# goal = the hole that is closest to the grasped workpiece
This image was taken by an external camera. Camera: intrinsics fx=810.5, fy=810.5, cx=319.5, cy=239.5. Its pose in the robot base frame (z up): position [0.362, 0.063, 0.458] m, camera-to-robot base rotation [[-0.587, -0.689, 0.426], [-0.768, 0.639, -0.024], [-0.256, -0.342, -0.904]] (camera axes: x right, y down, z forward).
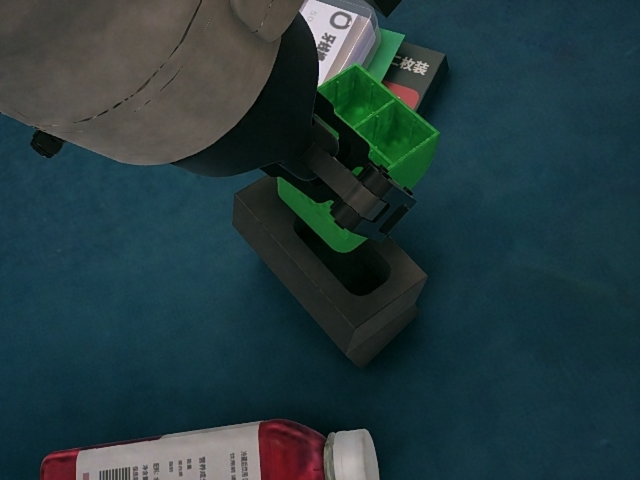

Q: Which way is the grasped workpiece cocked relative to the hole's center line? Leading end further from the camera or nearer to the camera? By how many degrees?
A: Further, 1.8°

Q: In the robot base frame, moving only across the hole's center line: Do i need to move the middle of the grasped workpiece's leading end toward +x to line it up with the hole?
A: No

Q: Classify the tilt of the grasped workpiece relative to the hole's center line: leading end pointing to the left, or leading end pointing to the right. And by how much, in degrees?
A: Right, 5.2°

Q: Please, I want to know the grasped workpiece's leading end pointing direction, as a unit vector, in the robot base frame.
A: [0.03, 0.33, -0.94]

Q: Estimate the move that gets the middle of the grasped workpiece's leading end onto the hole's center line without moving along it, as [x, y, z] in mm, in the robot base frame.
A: [-23.9, 5.8, 0.6]

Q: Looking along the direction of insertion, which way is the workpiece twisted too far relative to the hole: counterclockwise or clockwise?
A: counterclockwise

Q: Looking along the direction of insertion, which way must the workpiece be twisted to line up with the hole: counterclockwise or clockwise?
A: clockwise

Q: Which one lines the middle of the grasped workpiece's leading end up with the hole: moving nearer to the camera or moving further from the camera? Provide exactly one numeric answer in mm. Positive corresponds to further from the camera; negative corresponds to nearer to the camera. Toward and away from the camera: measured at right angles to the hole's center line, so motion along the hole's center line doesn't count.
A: -20.1

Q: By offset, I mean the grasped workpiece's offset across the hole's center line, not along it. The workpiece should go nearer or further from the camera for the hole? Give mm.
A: Nearer, 20.1 mm.
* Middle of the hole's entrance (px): [341, 247]
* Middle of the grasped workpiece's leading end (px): [324, 209]
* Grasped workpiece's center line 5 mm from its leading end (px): [325, 204]
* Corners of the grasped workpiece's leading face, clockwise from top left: [271, 189], [308, 163], [379, 230], [341, 258]
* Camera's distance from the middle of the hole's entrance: 44.2 cm
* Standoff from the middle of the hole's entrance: 2.5 mm
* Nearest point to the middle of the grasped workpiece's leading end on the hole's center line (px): [342, 245]
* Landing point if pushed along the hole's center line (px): [324, 211]
